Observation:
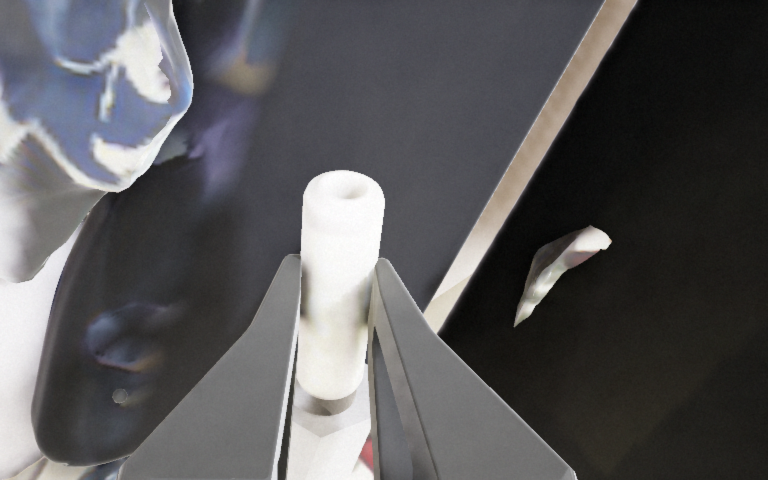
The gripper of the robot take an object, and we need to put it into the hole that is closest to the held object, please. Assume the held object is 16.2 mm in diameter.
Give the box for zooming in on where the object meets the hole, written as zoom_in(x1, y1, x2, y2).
zoom_in(180, 180, 450, 450)
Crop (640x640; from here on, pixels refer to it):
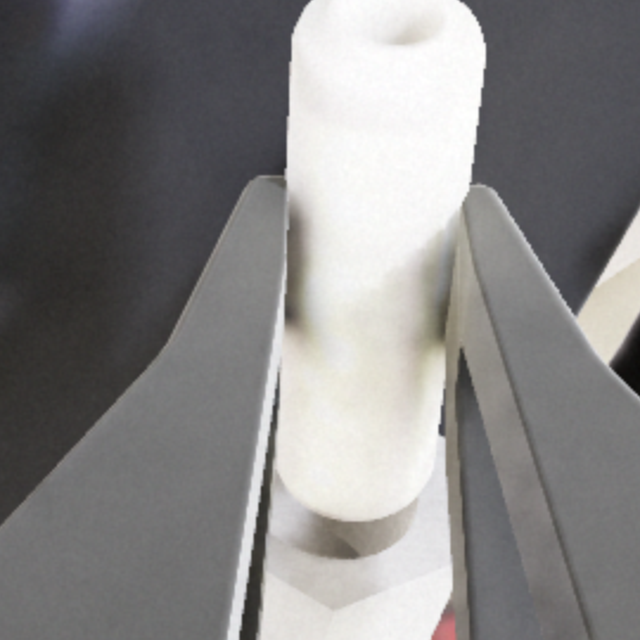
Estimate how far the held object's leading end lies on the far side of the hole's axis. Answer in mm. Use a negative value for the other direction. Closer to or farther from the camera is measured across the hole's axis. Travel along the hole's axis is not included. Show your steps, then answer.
Leading end at (352, 472), hole at (330, 484)
Gap along the axis ≈ 2.5 mm
Pushed straight in, it lands at (347, 487)
Its miss has a component of 2.8 px away from the camera
Scale that way ≈ 7.46 px/mm
Offset = 2.8 / 7.46 = 0.4 mm
So: 0.4
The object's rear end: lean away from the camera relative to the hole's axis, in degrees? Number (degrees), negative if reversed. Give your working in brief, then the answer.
If it were straight, the object would be seen about 42° from end-on
It's seen about 40° from end-on
Its rear end leans 42 - 40 = 2° towards the camera, so its leading end points away from the camera
So: -2
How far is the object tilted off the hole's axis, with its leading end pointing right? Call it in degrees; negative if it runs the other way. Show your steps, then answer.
Leading end at (352, 472)
50 mm back along its center line: (385, 91)
If it were straight, that would be at (487, 105)
The difference has a component of 100.5 px left
At about 11.63 px/mm, that's 100.5 / 11.63 = 8.6 mm
Its rear end leans asin(8.6 / 50) = 10° that way, so its leading end points right
So: 10
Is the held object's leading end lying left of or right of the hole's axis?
Right
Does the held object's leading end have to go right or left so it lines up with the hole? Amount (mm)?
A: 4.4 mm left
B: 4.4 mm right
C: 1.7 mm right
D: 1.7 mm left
D
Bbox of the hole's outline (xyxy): [241, 415, 418, 559]
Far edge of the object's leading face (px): (370, 420)
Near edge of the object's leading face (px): (333, 526)
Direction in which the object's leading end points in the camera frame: [-0.10, 0.76, 0.64]
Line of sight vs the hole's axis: 41 degrees
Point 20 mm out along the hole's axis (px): (377, 354)
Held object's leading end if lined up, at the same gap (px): (336, 469)
